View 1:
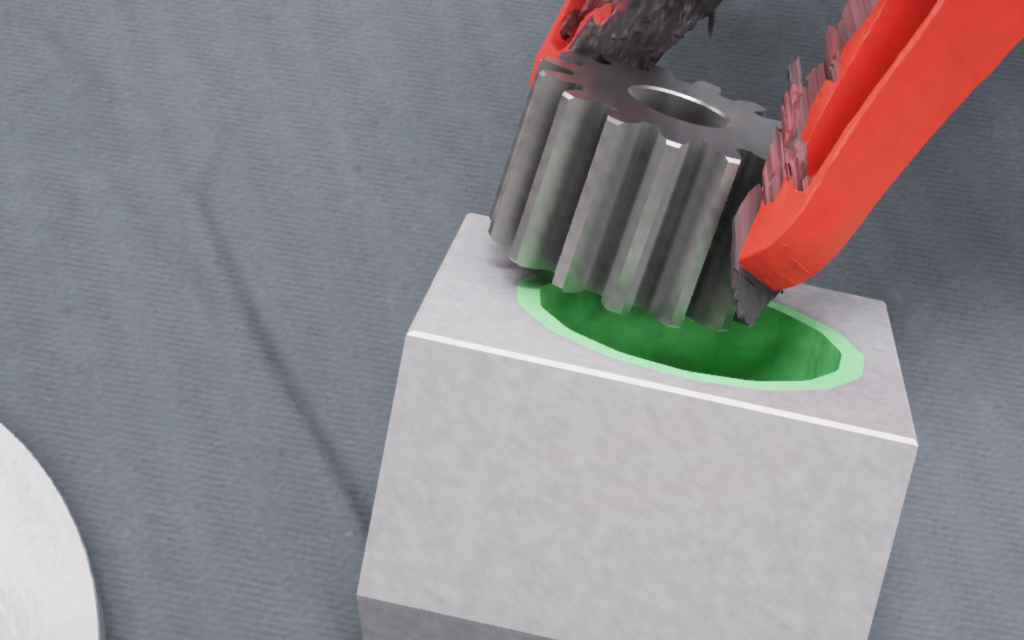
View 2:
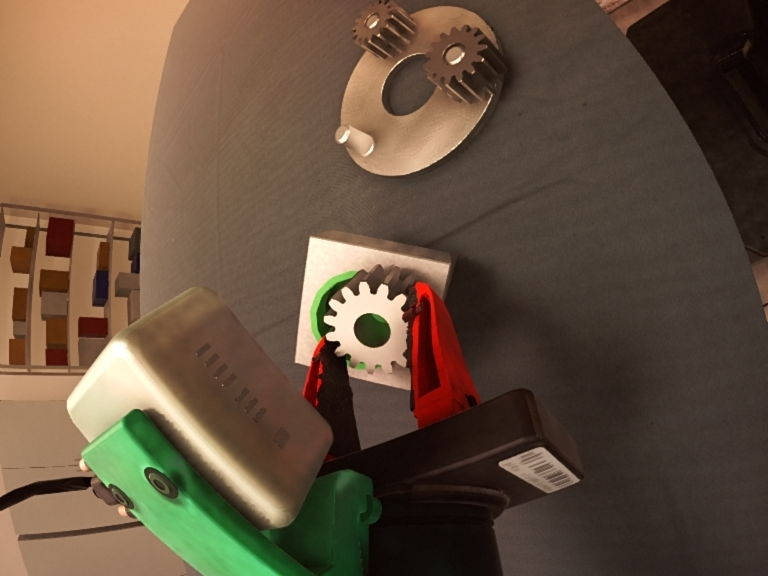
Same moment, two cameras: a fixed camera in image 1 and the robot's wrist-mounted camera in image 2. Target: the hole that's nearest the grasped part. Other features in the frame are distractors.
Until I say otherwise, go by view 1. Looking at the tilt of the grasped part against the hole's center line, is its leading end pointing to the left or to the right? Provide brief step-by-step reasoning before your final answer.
Leading end at (623, 267)
20 mm back along its center line: (667, 142)
If it were straight, that would be at (652, 136)
The difference has a component of 16.1 px to the right
At about 6.94 px/mm, that's 16.1 / 6.94 = 2.3 mm
Its rear end leans asin(2.3 / 20) = 7° that way, so its leading end points to the left
So: left
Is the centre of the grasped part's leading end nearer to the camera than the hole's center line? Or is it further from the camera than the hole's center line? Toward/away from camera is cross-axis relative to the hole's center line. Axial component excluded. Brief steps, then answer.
View 1: leading end at (623, 267), hole at (690, 324)
View 2: leading end at (385, 307), hole at (359, 322)
Let g be the gap along the axis, d the offset away from view 1's camera, and s the offset to the right in view 1
s ≈ -11.2 mm
In view 1 it looks 6.1 mm out along the axis: 0.96 g + 0.27 d = 6.1
In view 2 it looks 6.2 mm across the axis (right is positive): 0.92 d + 0.38 s = 6.2
Solving: g = 3.2 mm, d = 11.4 mm
So: further
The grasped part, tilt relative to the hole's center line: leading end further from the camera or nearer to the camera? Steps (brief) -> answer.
Leading end at (623, 267)
20 mm back along its center line: (667, 142)
If it were straight, that would be at (652, 136)
The difference has a component of 1.3 px nearer to the camera
At about 1.4 px/mm, that's 1.3 / 1.4 = 0.9 mm
Its rear end leans asin(0.9 / 20) = 3° that way, so its leading end points further from the camera
So: further
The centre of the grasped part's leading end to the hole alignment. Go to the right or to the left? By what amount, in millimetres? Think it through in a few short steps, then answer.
Leading end at (623, 267), hole at (690, 324)
Gap along the axis ≈ 3.1 mm
Pushed straight in, it lands at (619, 287)
Its miss has a component of 77.3 px to the left
Scale that way ≈ 6.92 px/mm
Offset = 77.3 / 6.92 = 11.2 mm
So: right, 11.2 mm
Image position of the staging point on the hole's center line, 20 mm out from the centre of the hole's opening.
(720, 190)
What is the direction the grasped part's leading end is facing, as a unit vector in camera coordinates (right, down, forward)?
[-0.30, 0.89, 0.34]
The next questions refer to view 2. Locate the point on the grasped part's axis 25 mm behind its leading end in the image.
(372, 330)
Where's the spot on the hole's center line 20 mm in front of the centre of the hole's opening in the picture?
(349, 336)
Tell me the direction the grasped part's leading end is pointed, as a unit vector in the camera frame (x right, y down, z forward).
[0.22, -0.32, 0.92]
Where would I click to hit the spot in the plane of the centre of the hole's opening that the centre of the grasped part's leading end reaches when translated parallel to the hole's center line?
(386, 306)
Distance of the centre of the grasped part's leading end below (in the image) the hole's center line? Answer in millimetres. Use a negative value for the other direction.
-8.7
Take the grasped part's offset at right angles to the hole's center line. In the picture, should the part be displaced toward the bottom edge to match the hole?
Yes
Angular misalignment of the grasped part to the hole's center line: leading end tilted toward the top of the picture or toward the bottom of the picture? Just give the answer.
up
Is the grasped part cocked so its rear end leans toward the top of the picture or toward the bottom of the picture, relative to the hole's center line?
down
